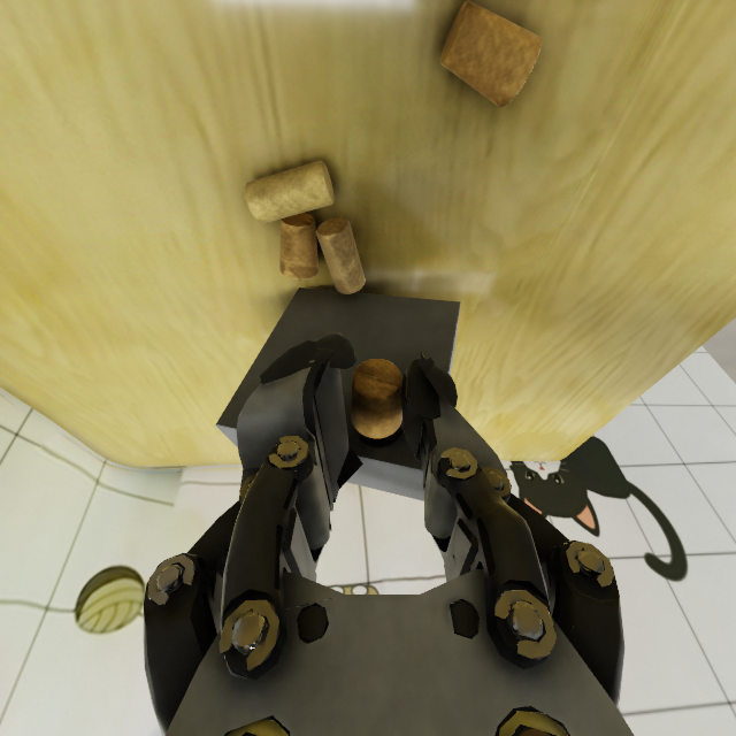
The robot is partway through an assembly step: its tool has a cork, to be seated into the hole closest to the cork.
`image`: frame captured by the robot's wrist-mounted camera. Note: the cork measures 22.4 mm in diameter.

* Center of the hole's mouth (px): (378,423)
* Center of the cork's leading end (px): (376,414)
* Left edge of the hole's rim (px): (353,428)
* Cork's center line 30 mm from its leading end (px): (377,378)
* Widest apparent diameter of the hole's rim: 52 px
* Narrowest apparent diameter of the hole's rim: 46 px
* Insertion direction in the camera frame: [0.12, 0.61, 0.78]
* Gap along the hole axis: 7.9 mm
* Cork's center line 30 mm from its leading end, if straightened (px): (368,373)
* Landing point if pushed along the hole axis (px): (378,423)

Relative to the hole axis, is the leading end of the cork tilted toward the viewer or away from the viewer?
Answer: Away

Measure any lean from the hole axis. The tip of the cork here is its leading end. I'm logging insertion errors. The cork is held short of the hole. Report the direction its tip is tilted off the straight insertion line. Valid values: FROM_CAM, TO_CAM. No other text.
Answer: FROM_CAM

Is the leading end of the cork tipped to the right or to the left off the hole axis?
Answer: Left

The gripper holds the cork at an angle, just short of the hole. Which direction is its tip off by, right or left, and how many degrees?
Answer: Left, 5.0 degrees
